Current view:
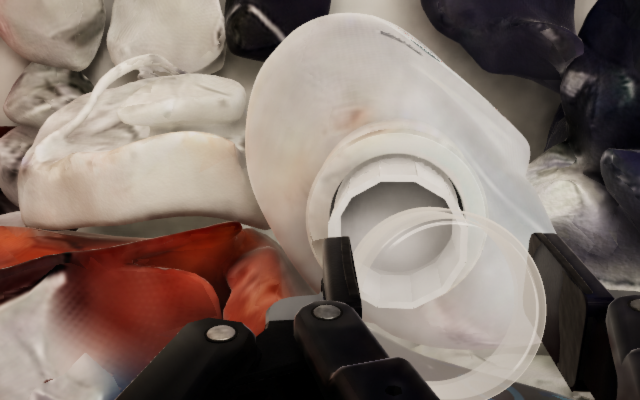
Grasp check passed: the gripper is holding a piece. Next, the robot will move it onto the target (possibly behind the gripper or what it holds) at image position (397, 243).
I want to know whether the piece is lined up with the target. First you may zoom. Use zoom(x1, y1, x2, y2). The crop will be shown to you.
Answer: zoom(220, 50, 570, 400)
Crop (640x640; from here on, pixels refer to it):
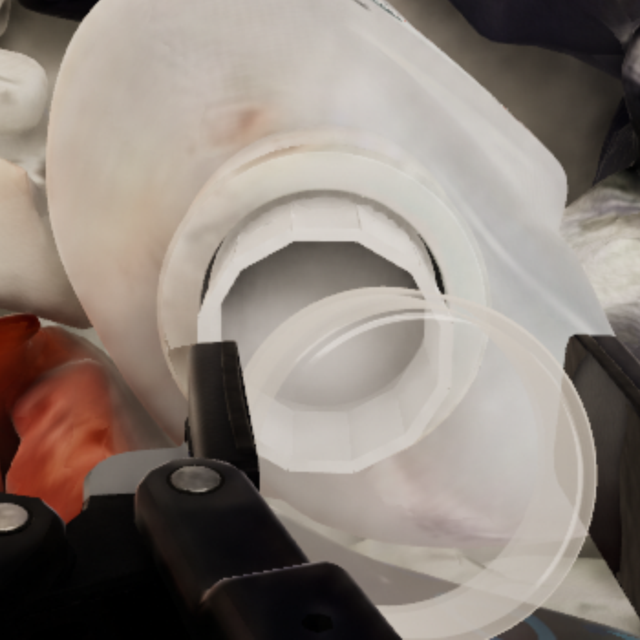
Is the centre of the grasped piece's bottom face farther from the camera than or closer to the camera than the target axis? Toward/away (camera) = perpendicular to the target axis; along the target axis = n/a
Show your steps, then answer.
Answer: Leading end at [384, 449], target at [324, 353]
Gap along the axis ≈ 16.4 mm
Pushed straight on, it lands at [378, 412]
Its miss has a component of 63.5 px farther from the camera
Scale that way ≈ 6.22 px/mm
Offset = 63.5 / 6.22 = 10.2 mm
Answer: farther
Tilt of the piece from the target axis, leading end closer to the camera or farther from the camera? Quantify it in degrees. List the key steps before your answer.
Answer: Leading end at [384, 449]
20 mm back along its center line: [413, 468]
If it were straight, that would be at [393, 505]
The difference has a component of 33.0 px closer to the camera
At about 7.5 px/mm, that's 33.0 / 7.5 = 4.4 mm
Its rear end leans asin(4.4 / 20) = 13° that way, so its leading end points farther from the camera
Answer: farther, 13 deg
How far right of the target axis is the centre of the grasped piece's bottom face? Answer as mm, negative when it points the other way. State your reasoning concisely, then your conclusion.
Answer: Leading end at [384, 449], target at [324, 353]
Gap along the axis ≈ 16.4 mm
Pushed straight on, it lands at [378, 412]
Its miss has a component of 48.5 px right
Scale that way ≈ 6.54 px/mm
Offset = 48.5 / 6.54 = 7.4 mm
Answer: 7.4
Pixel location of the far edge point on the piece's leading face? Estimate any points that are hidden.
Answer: [407, 611]
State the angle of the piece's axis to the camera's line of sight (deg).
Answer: 12 deg
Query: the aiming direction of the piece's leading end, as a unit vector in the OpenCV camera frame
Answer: [-0.02, 0.02, 1.00]
